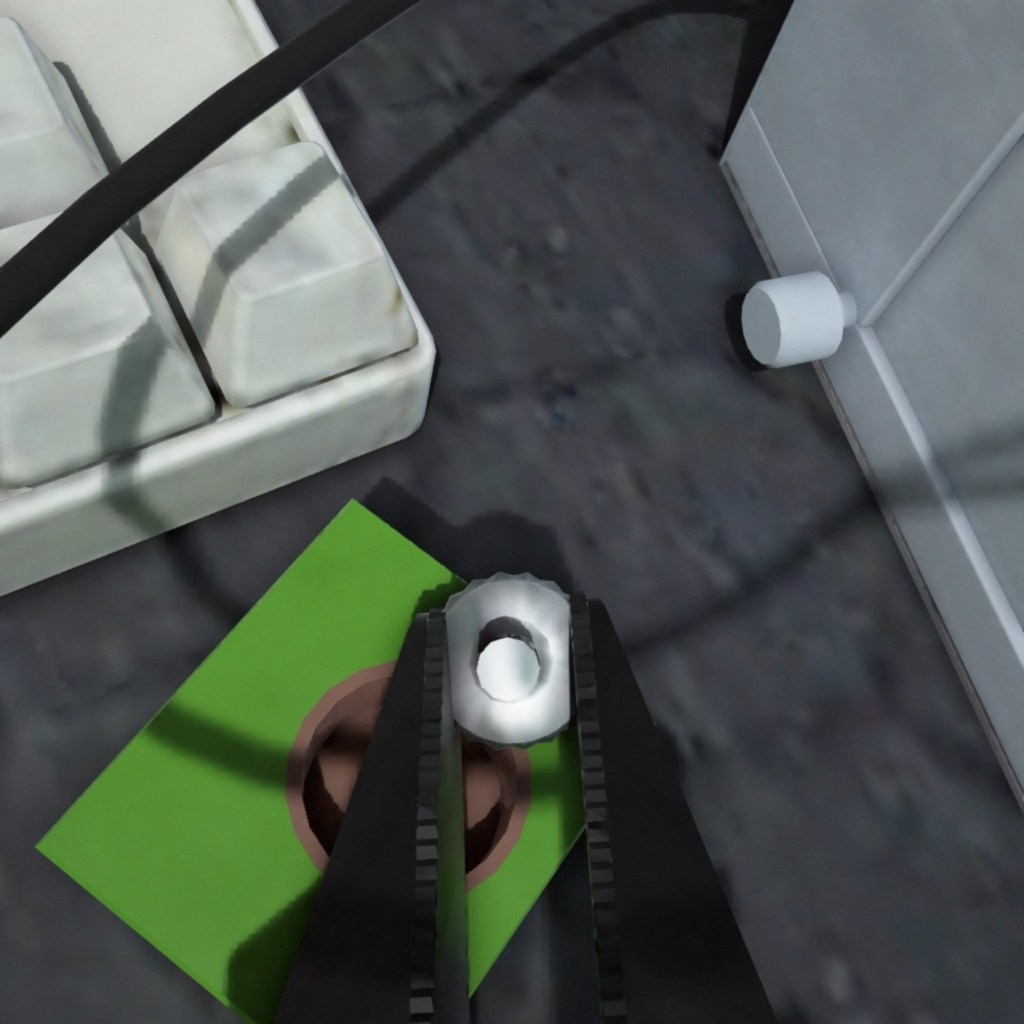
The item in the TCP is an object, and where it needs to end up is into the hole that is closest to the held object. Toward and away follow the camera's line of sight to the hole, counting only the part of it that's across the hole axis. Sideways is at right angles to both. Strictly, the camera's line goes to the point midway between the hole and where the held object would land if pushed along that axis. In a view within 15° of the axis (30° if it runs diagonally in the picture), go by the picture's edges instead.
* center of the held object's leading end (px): [514, 656]
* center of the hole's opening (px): [410, 778]
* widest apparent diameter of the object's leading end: 169 px
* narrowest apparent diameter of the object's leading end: 165 px
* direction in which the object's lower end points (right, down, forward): [0.03, 0.07, 1.00]
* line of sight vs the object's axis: 4°
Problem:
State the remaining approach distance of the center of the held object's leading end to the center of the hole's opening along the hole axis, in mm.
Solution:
Unclear when looking along the axis: about 0 to 11 mm. A look from the side would settle it.
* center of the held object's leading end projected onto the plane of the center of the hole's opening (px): [502, 678]
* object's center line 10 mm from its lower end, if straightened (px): [540, 605]
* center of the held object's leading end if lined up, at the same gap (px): [417, 761]
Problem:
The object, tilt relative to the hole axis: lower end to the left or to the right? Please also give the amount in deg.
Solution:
right, 1°
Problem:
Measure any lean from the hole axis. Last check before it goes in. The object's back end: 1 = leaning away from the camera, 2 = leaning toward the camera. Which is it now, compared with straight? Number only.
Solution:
2
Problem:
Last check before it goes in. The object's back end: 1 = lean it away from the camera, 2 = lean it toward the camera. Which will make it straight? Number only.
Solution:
1
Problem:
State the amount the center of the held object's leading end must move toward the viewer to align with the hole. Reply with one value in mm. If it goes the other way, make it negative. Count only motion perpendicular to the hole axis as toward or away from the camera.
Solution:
9.0
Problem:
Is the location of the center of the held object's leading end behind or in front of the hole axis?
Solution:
behind
